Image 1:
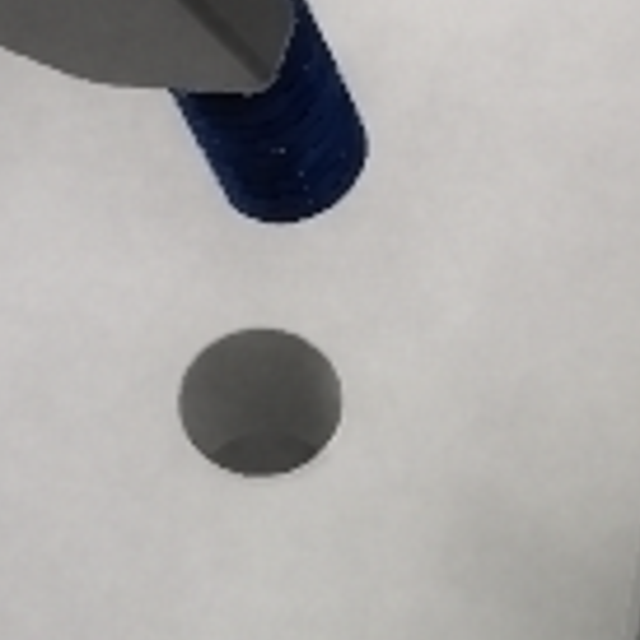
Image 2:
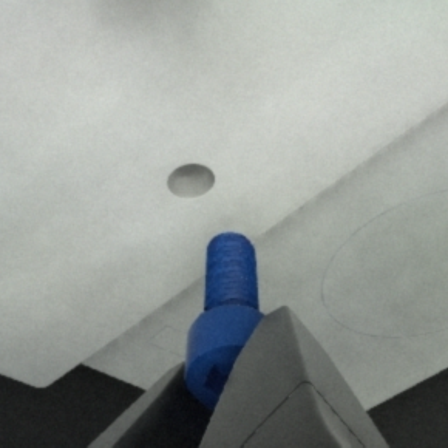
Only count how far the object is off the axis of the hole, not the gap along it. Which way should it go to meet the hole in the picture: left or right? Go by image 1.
Left
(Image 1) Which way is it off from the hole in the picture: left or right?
Right
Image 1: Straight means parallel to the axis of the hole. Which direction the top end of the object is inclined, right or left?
It is inclined to the left.
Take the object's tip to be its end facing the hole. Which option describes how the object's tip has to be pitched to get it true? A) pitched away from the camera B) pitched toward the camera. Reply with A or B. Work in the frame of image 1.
A
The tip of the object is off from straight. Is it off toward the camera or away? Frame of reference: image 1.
toward
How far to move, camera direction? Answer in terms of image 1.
4 mm toward the camera.
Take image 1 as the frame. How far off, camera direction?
4 mm too far from the camera.
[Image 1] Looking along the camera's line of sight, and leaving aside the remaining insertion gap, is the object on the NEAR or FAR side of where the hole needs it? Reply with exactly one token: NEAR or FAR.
FAR
